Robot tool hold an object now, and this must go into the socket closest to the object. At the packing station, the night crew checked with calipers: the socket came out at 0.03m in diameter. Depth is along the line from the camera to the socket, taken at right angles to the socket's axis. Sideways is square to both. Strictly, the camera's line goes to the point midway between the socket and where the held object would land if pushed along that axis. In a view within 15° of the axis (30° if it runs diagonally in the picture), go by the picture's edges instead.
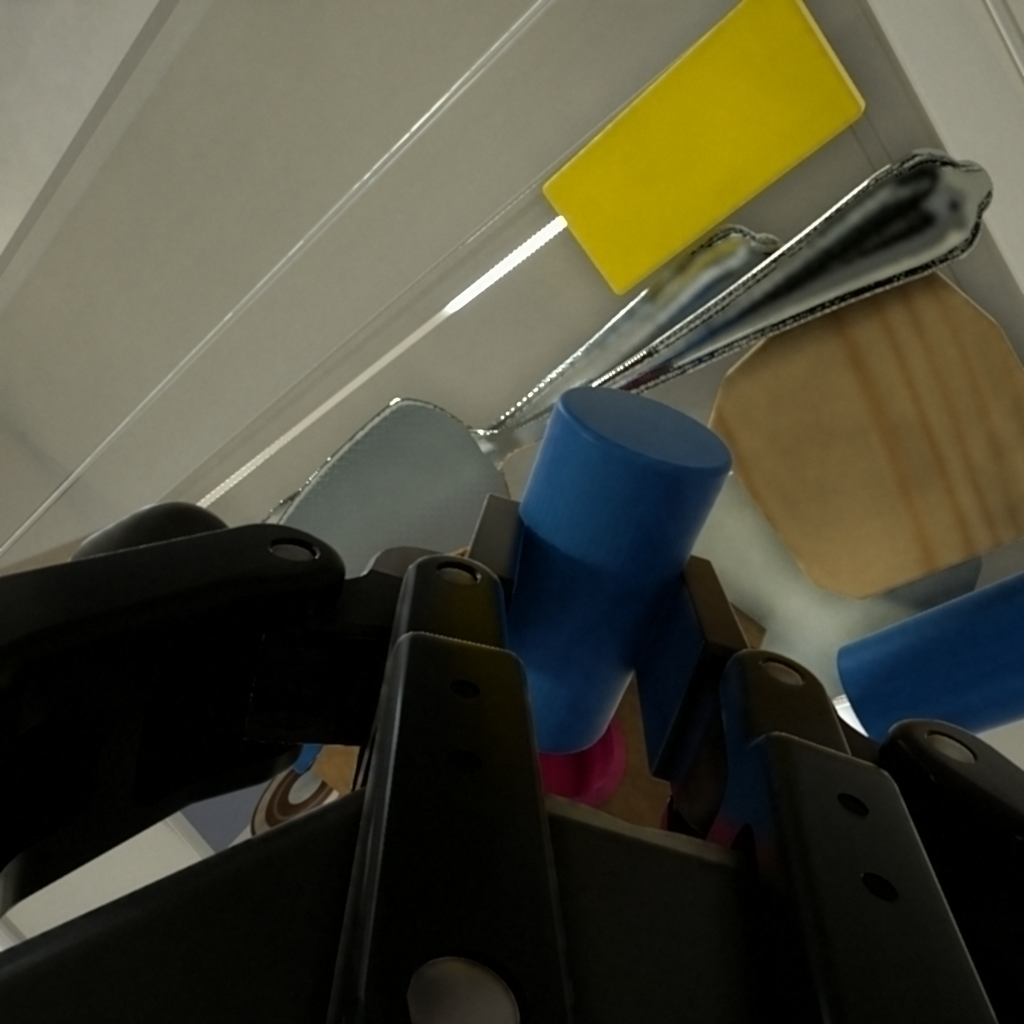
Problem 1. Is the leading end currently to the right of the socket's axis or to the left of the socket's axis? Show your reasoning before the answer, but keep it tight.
Leading end at x=534, y=697, socket at x=546, y=723
Gap along the axis ≈ 5.9 mm
Pushed straight in, it lands at x=520, y=714
Its miss has a component of 26.1 px left
Scale that way ≈ 5.27 px/mm
Offset = 26.1 / 5.27 = 5.0 mm
Final answer: left
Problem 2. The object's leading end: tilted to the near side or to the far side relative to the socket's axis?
near side
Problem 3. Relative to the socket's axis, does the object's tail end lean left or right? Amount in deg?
left, 13 degrees
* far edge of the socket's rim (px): x=579, y=682
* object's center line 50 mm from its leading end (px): x=629, y=466
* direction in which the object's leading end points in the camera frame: [-0.29, 0.84, 0.46]
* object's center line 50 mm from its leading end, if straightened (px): x=683, y=514
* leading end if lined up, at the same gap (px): x=561, y=706
